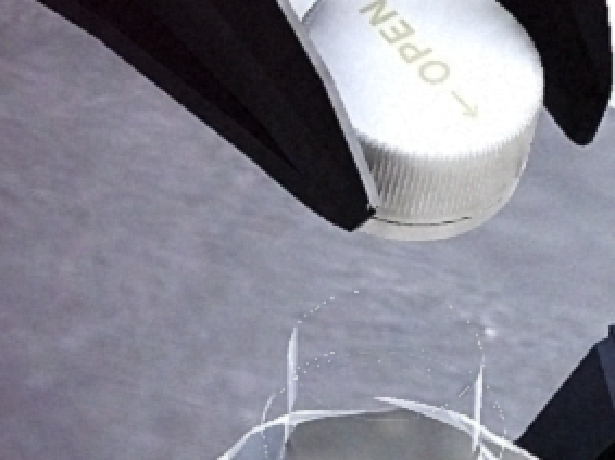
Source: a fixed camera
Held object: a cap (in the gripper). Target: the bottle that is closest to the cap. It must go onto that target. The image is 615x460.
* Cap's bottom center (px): [400, 142]
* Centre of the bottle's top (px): [385, 352]
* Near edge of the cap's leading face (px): [393, 240]
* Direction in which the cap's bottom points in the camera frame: [-0.22, 0.54, 0.81]
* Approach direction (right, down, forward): [-0.08, 0.70, 0.71]
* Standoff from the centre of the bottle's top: 32 mm
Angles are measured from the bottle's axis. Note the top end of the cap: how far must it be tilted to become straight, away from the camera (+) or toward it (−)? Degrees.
11°
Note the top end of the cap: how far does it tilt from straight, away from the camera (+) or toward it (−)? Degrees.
-11°
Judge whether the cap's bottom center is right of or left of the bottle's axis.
Right
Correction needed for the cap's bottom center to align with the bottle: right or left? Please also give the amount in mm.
Left, 1 mm
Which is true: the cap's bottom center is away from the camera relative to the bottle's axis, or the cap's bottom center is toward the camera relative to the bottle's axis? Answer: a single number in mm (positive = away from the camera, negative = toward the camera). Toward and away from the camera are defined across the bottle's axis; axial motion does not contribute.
3
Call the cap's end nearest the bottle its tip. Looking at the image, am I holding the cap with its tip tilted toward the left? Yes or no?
Yes
